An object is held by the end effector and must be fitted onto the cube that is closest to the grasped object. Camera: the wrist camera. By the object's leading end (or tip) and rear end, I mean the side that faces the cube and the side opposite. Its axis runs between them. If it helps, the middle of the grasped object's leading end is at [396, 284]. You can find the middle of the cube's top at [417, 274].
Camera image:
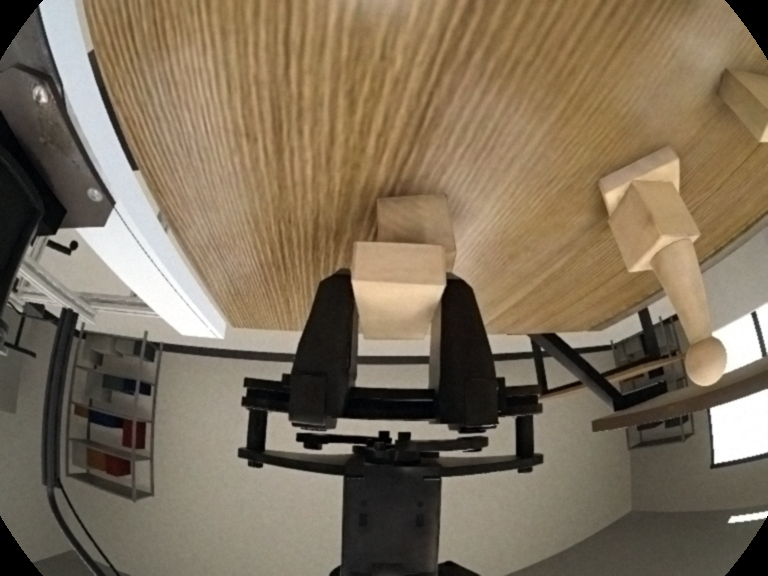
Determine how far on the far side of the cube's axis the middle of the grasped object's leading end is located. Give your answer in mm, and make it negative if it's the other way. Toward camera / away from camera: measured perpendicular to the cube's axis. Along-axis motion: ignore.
-1.7
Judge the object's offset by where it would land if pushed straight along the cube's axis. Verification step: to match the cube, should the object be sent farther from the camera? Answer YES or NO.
YES
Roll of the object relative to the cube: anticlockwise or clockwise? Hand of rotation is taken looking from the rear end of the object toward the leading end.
clockwise
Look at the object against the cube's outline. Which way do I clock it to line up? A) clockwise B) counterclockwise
B
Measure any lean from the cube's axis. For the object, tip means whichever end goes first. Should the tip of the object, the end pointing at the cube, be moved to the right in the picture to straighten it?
No
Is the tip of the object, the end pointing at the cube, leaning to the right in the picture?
Yes
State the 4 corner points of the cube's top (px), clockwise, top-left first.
[378, 257], [458, 251], [449, 287], [384, 292]
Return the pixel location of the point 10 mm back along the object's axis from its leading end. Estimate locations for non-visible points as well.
[395, 308]
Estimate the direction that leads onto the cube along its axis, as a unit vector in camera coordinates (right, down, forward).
[-0.04, -0.90, 0.44]
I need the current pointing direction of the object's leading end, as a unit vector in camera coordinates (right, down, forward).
[0.03, -0.90, 0.43]
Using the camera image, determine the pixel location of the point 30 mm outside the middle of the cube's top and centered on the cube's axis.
[424, 345]
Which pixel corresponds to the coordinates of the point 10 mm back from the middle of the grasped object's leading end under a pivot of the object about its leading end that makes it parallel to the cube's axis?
[397, 307]
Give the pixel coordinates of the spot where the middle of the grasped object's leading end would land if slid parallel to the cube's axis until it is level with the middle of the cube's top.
[395, 273]
